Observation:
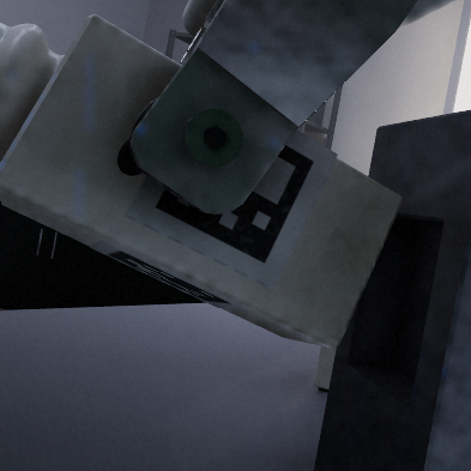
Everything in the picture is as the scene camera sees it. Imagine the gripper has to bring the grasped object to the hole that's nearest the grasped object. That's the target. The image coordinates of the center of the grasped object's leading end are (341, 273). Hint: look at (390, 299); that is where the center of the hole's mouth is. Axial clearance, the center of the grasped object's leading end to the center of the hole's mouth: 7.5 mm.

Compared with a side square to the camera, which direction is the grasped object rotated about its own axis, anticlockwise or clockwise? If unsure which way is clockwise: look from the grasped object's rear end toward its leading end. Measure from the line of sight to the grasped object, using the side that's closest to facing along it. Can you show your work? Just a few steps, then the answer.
Across its leading end, its midline runs from (309, 344) to (371, 205)
Square to the camera, that would run from (304, 341) to (377, 205)
So it's rolled about 11° anticlockwise
Final answer: anticlockwise
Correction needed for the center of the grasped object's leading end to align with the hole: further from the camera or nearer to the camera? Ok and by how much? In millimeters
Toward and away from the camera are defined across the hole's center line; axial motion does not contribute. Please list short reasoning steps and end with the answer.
Leading end at (341, 273), hole at (390, 299)
Gap along the axis ≈ 7.5 mm
Pushed straight in, it lands at (376, 278)
Its miss has a component of 17.1 px further from the camera
Scale that way ≈ 1.99 px/mm
Offset = 17.1 / 1.99 = 8.6 mm
Final answer: nearer, 8.6 mm
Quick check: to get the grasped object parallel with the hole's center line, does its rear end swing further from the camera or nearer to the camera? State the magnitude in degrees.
further, 2°
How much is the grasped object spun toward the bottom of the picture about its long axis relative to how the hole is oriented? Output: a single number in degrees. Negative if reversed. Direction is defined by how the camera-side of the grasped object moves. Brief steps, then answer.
Across its leading end, its midline runs from (309, 344) to (371, 205)
Matched to the hole, that would run from (305, 342) to (376, 205)
So it's rolled about 9° toward the top of the picture
Final answer: -9
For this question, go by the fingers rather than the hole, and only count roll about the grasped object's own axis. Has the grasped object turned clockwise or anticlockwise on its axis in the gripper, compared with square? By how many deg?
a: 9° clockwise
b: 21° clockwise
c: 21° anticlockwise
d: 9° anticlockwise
d
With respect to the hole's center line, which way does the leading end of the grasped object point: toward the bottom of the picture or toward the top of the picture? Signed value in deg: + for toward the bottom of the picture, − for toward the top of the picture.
18
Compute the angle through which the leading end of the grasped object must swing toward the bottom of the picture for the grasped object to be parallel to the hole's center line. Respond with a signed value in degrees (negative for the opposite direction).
-18
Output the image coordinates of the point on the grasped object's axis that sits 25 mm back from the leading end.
(226, 212)
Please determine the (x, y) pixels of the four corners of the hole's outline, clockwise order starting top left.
(375, 210), (445, 218), (409, 410), (346, 363)
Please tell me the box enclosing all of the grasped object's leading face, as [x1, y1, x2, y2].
[284, 197, 406, 350]
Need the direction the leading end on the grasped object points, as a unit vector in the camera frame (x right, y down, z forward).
[0.81, 0.45, 0.36]
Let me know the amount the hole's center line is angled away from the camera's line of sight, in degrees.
67°
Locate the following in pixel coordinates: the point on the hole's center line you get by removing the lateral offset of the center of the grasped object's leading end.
(353, 293)
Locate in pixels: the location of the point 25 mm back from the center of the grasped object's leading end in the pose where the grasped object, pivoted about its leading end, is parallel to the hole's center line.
(212, 252)
